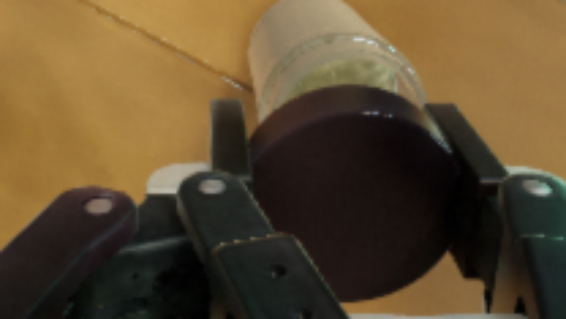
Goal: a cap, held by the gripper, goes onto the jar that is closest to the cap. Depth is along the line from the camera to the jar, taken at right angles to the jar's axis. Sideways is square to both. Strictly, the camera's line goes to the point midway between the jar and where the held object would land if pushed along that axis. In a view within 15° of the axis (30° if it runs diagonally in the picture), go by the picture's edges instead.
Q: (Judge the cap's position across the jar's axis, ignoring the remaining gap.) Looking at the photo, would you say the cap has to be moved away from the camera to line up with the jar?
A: No
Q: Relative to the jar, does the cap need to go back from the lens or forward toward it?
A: Forward toward the lens, 1.4 mm.
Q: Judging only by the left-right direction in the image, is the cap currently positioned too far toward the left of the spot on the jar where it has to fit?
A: Yes
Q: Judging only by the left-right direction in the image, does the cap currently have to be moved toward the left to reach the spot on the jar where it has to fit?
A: No
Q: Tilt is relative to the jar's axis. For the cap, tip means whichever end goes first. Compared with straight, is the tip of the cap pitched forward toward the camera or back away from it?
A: The tip is pitched forward toward the camera.
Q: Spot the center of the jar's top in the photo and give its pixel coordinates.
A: [351, 130]
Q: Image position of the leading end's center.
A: [342, 179]
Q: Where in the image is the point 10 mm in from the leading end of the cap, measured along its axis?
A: [350, 207]
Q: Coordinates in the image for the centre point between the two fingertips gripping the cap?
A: [328, 137]
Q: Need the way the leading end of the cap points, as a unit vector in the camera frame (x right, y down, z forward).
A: [-0.03, -0.37, 0.93]
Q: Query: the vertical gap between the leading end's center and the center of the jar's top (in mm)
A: 20.0
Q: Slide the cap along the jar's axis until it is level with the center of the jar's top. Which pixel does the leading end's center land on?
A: [328, 147]
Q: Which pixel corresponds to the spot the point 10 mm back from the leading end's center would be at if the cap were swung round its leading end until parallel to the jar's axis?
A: [350, 199]
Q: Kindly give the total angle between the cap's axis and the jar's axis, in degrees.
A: 10.6
